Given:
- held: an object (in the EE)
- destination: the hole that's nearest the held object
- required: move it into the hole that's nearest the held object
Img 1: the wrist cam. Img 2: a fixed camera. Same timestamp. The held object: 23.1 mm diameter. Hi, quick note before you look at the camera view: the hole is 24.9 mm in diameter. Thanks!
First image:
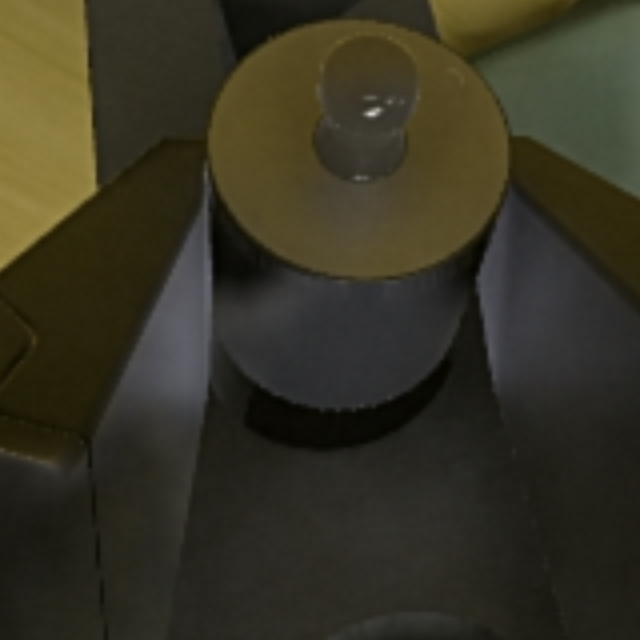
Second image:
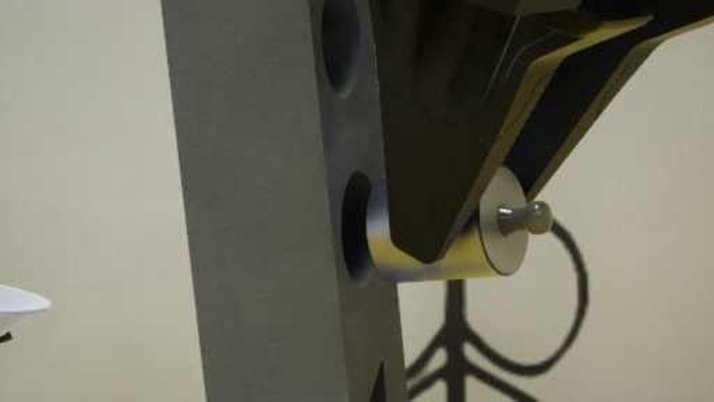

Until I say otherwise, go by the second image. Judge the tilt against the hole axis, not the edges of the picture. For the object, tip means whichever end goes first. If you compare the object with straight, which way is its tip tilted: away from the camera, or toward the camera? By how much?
Away from the camera, 11 degrees
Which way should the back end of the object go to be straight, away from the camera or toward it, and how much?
Away from the camera, 11 degrees.
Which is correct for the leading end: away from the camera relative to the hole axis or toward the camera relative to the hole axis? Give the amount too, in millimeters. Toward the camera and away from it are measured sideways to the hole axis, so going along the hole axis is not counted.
toward, 1.5 mm
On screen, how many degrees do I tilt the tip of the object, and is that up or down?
3°, up
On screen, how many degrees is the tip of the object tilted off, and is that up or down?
3°, down
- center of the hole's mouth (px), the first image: (329, 331)
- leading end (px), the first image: (335, 292)
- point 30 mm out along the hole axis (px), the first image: (279, 160)
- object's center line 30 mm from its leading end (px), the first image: (363, 119)
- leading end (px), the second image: (392, 229)
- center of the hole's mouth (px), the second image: (360, 228)
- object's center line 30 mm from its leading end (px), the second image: (518, 219)
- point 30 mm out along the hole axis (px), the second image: (495, 226)
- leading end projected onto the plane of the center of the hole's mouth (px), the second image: (357, 229)
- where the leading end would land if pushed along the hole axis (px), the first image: (345, 329)
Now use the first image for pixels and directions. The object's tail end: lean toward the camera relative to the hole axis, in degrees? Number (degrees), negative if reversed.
6
